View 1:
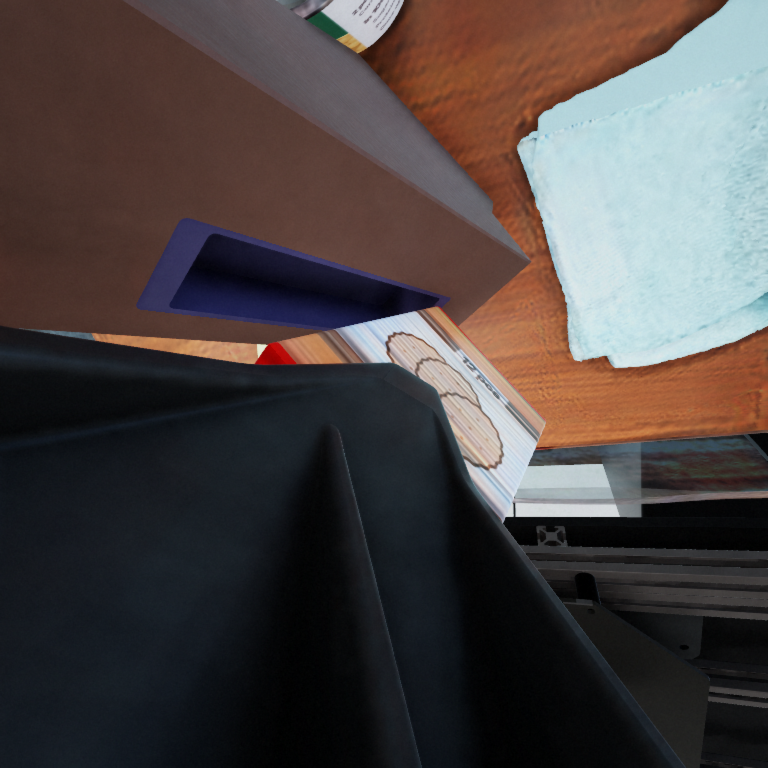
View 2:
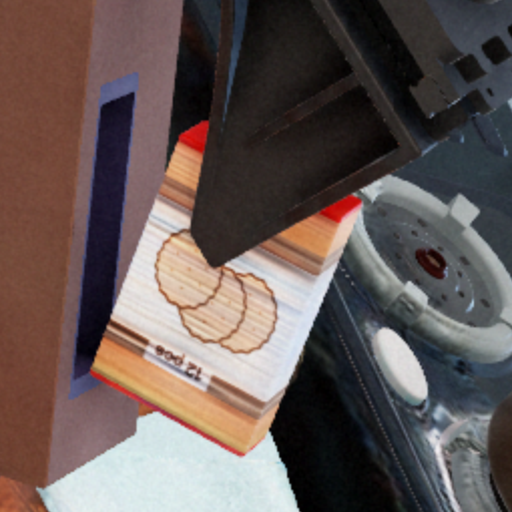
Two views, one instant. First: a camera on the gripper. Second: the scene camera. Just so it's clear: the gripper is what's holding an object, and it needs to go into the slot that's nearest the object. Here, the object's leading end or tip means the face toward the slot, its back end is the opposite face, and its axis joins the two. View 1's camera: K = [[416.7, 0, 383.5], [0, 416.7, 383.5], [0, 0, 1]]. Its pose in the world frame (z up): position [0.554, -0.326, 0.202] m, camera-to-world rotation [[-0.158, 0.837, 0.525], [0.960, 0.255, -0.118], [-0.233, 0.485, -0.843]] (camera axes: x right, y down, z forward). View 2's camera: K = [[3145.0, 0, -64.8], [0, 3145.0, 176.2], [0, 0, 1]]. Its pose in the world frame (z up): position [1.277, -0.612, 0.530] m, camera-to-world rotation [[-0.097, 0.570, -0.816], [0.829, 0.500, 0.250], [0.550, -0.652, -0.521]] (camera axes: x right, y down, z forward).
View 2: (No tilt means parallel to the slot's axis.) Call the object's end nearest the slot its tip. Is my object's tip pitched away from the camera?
No.

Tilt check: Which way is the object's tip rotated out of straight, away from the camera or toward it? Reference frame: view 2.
The tip is rotated 9.1° toward the camera.
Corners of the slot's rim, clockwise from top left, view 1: (210, 231), (440, 298), (400, 336), (167, 307)
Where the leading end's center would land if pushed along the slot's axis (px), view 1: (338, 301)
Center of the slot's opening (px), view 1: (337, 302)
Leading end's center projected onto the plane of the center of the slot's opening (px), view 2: (104, 236)
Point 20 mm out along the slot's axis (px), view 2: (169, 254)
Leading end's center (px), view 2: (145, 247)
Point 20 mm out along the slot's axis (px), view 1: (374, 365)

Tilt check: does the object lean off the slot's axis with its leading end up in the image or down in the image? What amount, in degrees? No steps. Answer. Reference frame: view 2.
Up, 12.8°

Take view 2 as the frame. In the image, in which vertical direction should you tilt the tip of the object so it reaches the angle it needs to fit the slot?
Down
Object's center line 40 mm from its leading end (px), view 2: (275, 317)
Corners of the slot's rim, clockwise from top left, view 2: (101, 104), (135, 90), (106, 362), (72, 381)
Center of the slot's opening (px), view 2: (103, 236)
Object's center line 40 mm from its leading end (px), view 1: (472, 467)
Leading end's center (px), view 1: (360, 340)

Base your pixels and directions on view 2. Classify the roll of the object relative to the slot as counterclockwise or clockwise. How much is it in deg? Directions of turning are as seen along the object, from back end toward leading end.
Counterclockwise, 1.1°
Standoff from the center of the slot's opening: 12.6 mm
